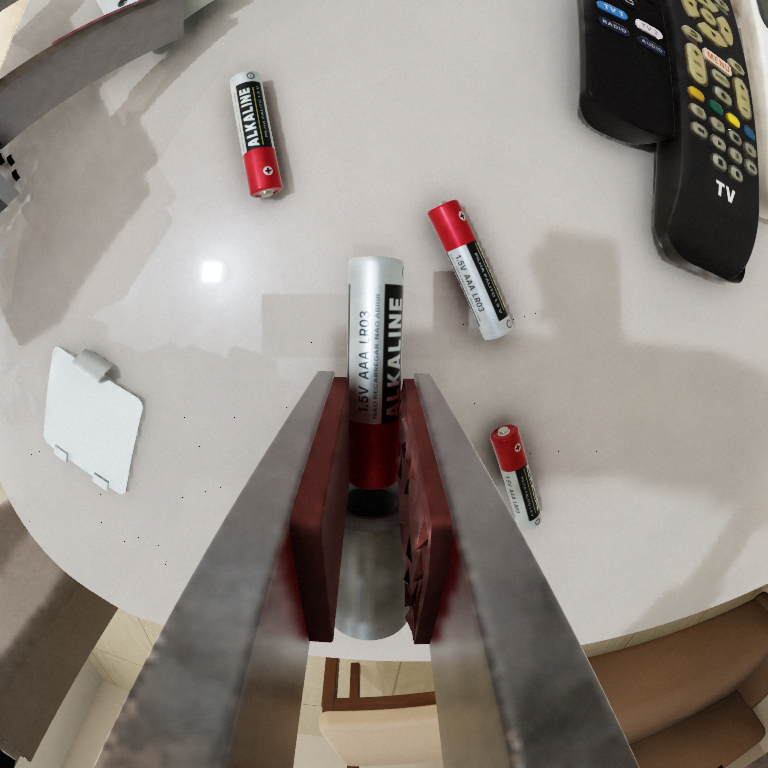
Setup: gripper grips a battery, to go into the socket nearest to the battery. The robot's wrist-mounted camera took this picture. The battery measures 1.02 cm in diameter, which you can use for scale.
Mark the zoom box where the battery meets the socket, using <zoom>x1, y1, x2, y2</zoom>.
<zoom>260, 270, 540, 550</zoom>
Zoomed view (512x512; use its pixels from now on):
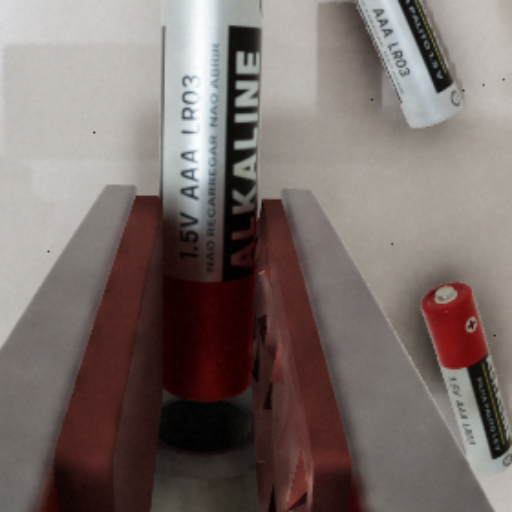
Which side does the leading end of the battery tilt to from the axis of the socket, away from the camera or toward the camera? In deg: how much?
Toward, 5°
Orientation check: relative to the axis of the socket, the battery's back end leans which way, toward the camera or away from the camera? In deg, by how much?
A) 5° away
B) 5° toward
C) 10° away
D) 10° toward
A
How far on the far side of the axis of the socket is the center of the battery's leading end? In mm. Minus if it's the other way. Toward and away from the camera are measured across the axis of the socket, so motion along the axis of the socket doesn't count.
2.2
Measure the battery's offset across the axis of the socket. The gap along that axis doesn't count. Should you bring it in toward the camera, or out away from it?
In toward the camera
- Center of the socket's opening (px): (201, 423)
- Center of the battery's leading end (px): (204, 391)
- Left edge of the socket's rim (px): (151, 422)
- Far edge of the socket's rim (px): (201, 397)
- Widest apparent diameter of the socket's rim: 99 px
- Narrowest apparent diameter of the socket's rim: 54 px
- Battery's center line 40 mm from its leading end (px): (212, 21)
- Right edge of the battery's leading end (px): (249, 392)
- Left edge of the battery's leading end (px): (160, 390)
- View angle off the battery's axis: 63°
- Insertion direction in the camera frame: [-0.03, 0.96, 0.28]
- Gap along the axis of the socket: 2.9 mm
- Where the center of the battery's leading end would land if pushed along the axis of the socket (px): (204, 413)
